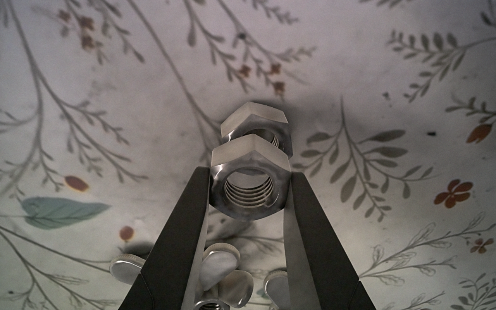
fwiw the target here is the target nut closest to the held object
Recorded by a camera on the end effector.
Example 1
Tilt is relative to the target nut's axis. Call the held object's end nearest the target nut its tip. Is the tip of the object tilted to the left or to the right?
The tip is tilted to the right.
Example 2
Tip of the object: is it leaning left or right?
Right.
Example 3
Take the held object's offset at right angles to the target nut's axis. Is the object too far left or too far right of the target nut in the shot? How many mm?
Left, 4.9 mm
